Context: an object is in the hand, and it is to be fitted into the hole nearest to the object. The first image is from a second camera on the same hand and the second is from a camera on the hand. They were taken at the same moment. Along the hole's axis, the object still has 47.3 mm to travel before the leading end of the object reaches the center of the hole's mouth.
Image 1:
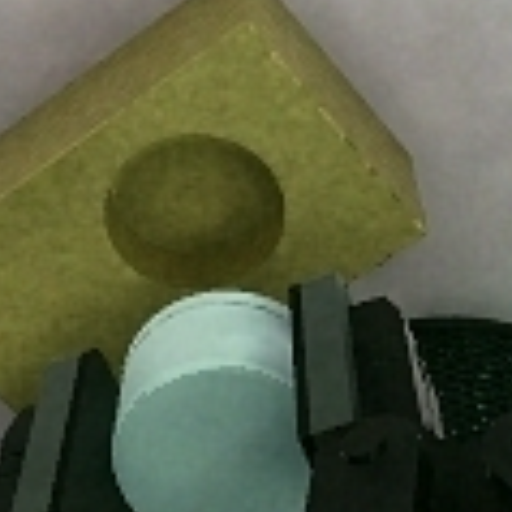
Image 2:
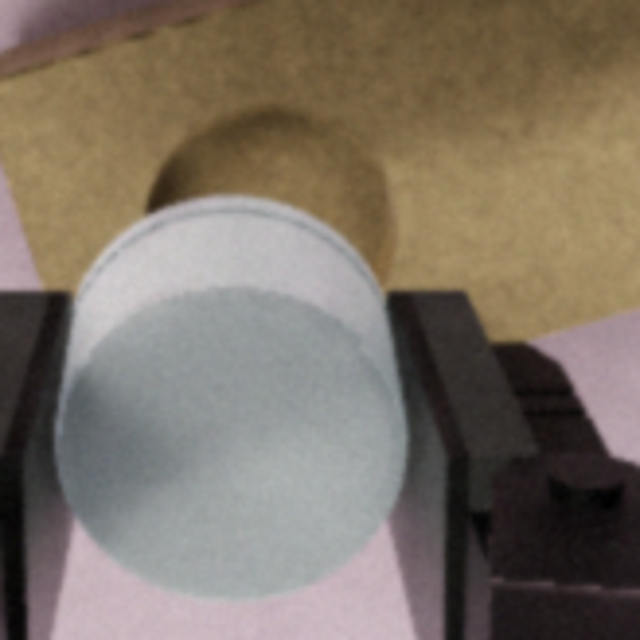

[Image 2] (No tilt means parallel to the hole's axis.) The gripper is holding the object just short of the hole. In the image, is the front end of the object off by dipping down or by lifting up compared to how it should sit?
up
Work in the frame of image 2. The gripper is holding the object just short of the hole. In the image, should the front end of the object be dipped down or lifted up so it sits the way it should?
down
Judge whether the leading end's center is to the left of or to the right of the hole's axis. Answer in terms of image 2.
Left
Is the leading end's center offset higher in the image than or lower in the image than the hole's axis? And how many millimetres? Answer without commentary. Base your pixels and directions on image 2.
Higher, 2 mm
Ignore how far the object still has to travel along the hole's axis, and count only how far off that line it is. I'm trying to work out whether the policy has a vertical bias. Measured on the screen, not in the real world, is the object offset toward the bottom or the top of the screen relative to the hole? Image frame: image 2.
Top
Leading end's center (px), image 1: (228, 386)
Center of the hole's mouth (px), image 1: (194, 214)
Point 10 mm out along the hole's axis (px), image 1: (193, 246)
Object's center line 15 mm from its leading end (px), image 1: (224, 443)
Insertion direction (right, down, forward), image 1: [0.02, -0.45, 0.90]
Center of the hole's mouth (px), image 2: (271, 230)
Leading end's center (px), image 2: (230, 345)
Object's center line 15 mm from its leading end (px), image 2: (230, 426)
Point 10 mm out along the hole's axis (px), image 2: (273, 252)
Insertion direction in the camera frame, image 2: [0.01, -0.11, 0.99]
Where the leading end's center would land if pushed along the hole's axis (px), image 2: (227, 217)
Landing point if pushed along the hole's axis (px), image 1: (226, 212)
